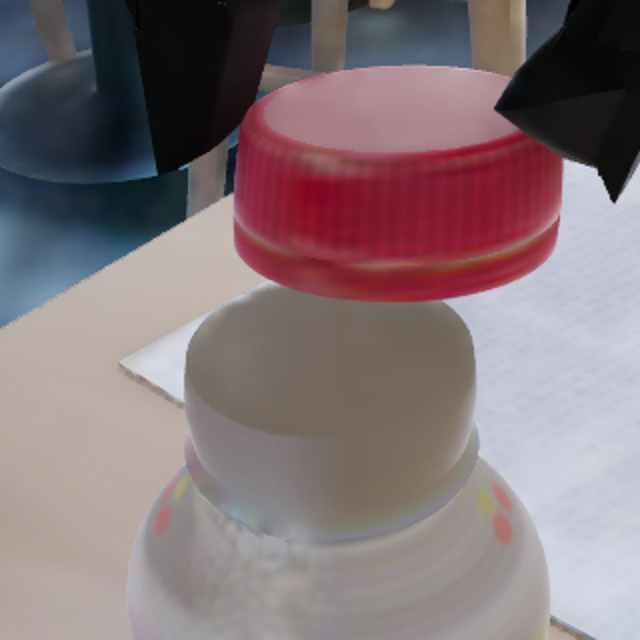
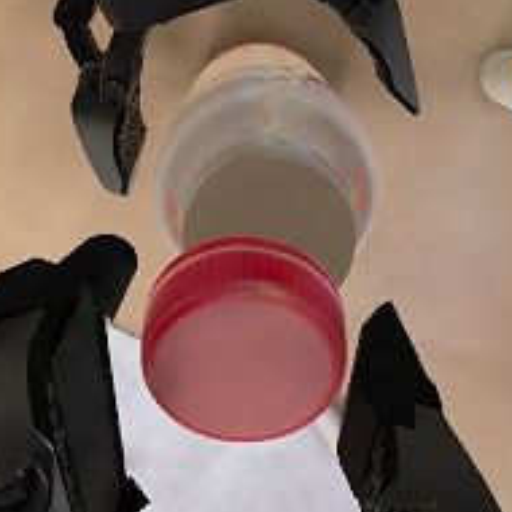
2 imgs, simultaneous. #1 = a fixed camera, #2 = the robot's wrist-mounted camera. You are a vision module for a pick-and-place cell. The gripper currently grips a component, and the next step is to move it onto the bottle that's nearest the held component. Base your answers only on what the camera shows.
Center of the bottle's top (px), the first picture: x=326, y=349
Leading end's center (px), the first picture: x=391, y=238
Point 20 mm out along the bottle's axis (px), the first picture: x=323, y=215
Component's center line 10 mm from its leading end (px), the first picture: x=395, y=165
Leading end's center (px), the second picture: x=244, y=320
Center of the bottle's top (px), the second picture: x=269, y=243
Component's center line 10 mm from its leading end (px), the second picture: x=243, y=350
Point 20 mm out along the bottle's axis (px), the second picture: x=272, y=280
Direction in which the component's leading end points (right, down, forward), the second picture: [0.02, -0.55, 0.84]
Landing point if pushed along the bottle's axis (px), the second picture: x=244, y=302
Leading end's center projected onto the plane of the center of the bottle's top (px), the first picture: x=390, y=295

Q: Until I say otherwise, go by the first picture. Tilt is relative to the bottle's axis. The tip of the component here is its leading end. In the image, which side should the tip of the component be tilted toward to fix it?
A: Right

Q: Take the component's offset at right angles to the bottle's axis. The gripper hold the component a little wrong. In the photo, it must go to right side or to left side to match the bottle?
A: Left side

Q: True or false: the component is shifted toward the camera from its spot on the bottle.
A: False

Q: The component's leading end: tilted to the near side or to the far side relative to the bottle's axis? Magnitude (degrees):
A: 9° to the near side

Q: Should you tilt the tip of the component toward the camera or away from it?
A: away
